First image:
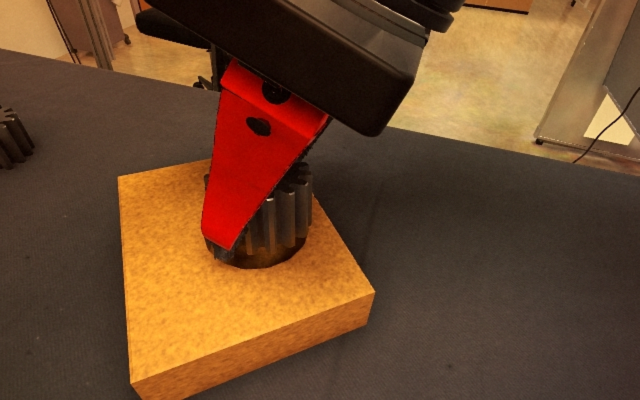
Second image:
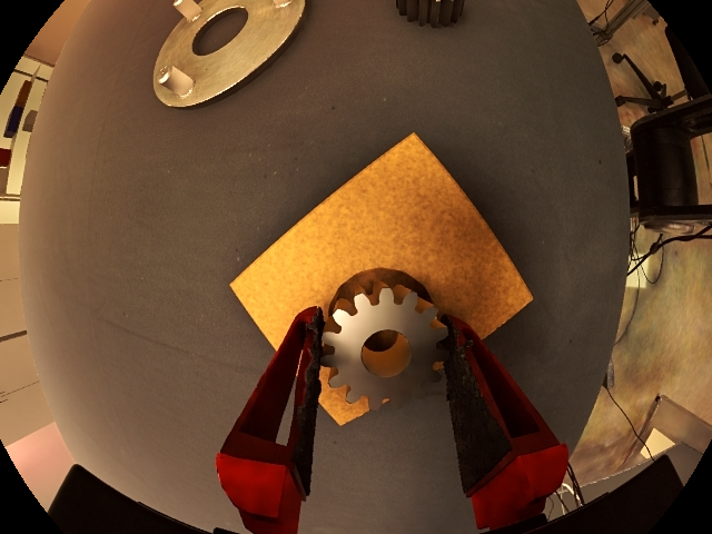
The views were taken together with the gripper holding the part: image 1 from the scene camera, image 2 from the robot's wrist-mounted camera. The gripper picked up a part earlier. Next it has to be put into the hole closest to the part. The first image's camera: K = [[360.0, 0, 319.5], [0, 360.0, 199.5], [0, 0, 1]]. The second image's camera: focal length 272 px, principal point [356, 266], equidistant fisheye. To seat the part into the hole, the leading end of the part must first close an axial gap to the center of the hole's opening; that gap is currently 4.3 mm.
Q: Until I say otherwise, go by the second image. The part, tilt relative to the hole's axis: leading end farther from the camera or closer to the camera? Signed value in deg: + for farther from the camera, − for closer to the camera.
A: 5.5

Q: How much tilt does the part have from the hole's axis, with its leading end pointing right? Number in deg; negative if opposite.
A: -8.5

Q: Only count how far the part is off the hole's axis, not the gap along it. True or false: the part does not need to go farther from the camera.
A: True

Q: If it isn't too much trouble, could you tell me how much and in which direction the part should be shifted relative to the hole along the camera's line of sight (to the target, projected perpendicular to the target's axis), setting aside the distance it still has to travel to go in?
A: 3.2 mm toward the camera
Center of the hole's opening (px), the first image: [257, 227]
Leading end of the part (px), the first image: [262, 223]
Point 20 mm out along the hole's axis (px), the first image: [254, 193]
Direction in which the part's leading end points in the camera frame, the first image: [-0.03, 0.85, 0.53]
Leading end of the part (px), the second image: [379, 333]
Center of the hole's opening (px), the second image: [381, 323]
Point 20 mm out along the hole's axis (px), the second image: [378, 339]
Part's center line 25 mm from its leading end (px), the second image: [386, 354]
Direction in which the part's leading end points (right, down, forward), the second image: [-0.01, -0.02, 1.00]
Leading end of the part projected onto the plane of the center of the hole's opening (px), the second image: [379, 330]
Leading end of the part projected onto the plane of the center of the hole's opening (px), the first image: [263, 230]

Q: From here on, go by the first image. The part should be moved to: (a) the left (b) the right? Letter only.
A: a

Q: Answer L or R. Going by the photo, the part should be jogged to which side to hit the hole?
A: L

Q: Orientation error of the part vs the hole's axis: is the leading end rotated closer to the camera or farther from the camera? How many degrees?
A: Closer, 10.1°
